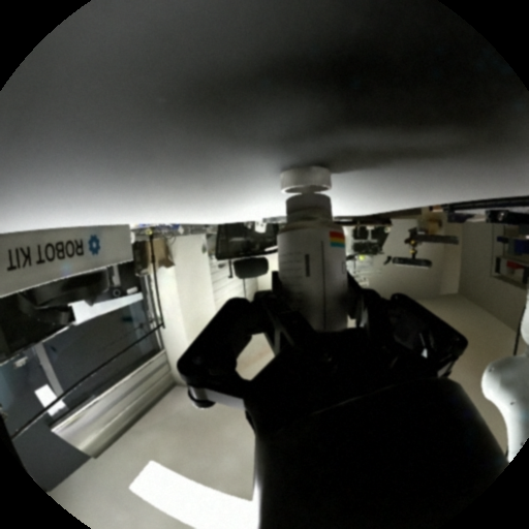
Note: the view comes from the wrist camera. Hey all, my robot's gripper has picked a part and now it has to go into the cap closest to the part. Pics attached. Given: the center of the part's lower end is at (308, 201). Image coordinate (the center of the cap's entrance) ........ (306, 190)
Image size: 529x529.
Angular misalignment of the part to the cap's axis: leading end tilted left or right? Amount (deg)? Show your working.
Leading end at (308, 201)
50 mm back along its center line: (312, 266)
If it were straight, that would be at (311, 265)
The difference has a component of 0.7 px right
At about 1.31 px/mm, that's 0.7 / 1.31 = 0.5 mm
Its tail end leans asin(0.5 / 50) = 1° that way, so its leading end points left
Answer: Left, 1 deg
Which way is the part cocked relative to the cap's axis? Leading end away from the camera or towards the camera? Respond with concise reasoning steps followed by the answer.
If it were straight, the part would be seen about 83° from end-on
It's seen about 71° from end-on
Its tail end leans 83 - 71 = 12° towards the camera, so its leading end points away from the camera
Answer: Away
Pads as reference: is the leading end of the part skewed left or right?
Left
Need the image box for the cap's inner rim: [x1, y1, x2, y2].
[284, 185, 328, 193]
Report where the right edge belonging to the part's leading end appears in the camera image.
(330, 199)
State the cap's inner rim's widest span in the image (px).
45 px
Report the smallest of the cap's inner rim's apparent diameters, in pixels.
7 px
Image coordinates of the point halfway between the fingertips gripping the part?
(309, 280)
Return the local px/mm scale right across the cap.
1.3
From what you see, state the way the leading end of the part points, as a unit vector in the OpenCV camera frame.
[-0.03, -1.00, 0.06]
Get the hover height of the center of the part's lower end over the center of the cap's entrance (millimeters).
9.3 mm
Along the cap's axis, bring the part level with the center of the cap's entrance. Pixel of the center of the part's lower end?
(307, 189)
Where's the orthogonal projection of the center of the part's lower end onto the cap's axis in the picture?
(307, 201)
